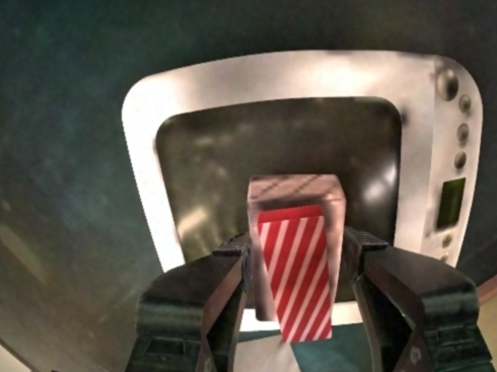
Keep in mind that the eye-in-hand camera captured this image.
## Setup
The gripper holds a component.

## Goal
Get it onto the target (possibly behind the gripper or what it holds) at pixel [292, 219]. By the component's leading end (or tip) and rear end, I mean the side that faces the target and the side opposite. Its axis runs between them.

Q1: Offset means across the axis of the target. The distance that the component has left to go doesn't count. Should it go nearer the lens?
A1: Yes

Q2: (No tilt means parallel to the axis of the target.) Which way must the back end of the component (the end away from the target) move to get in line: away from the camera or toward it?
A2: Toward it

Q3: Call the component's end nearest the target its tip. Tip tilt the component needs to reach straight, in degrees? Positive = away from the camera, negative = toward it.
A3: +6°

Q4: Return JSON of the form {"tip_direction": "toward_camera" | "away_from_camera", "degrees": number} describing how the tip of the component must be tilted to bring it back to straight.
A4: {"tip_direction": "away_from_camera", "degrees": 6}

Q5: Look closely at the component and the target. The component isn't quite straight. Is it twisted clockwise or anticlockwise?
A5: clockwise

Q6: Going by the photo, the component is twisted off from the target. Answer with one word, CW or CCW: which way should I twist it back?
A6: CCW

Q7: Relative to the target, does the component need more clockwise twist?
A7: No.
